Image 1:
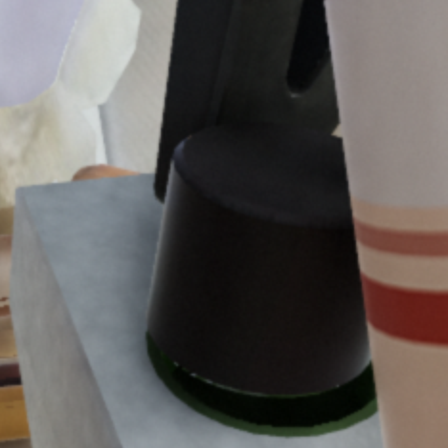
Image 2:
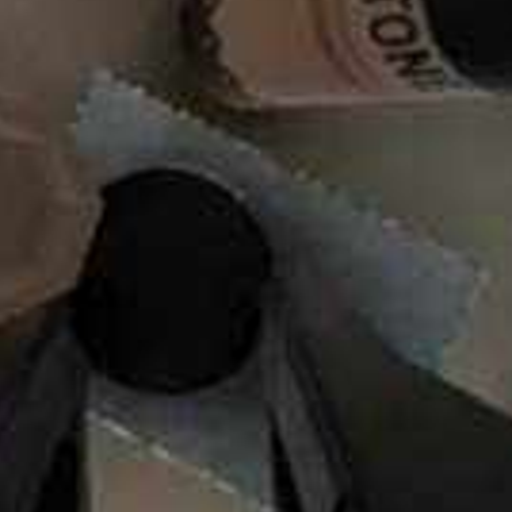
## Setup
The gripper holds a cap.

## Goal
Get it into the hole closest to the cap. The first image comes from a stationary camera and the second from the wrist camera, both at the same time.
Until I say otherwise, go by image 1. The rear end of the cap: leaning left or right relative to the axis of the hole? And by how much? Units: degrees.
right, 1°

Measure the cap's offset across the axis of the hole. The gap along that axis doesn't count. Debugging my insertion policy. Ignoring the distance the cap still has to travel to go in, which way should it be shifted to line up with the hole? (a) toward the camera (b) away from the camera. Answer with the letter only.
b

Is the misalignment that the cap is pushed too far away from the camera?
No
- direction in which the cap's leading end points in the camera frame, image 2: [-0.03, -0.01, 1.00]
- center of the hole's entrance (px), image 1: (277, 341)
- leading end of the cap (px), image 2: (168, 261)
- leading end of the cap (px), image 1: (260, 333)

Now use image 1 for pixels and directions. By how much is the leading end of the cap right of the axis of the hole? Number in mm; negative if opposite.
-2
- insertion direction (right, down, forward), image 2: [0.03, 0.12, 0.99]
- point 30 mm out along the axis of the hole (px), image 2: (130, 273)
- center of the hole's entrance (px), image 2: (165, 283)

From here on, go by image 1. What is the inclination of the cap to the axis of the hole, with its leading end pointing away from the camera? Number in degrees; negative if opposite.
-8

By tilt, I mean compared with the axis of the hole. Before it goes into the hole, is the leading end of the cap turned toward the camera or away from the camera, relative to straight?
toward
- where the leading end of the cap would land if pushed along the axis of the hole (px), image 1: (257, 349)
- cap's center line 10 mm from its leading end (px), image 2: (165, 271)
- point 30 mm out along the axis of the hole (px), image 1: (335, 38)
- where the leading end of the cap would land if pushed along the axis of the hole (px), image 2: (170, 262)
